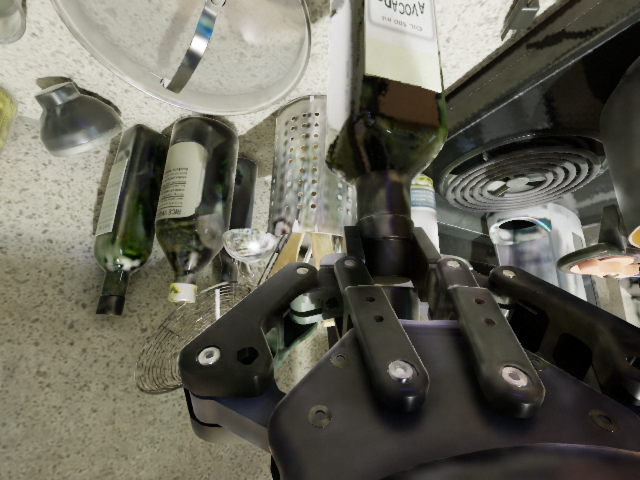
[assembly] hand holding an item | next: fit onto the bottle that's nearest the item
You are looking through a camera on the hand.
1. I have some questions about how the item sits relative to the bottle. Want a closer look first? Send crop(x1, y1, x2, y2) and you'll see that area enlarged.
crop(310, 240, 430, 360)
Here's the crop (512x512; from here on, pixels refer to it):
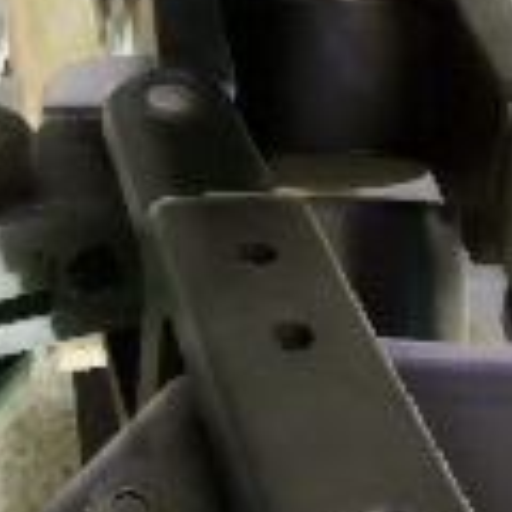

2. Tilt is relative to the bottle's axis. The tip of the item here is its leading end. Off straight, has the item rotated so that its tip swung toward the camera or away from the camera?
Toward the camera

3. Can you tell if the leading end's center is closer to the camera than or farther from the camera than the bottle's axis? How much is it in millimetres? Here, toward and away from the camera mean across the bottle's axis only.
Hard to tell from this view: somewhere between 9.0 mm closer and 3.0 mm farther. A closer look or another angle would help.
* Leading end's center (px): [322, 207]
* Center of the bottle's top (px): [323, 173]
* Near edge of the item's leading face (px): [322, 194]
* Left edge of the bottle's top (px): [215, 174]
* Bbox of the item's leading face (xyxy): [189, 194, 461, 217]
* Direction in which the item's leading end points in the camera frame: [0.02, -0.97, 0.23]
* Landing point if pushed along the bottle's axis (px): [321, 166]
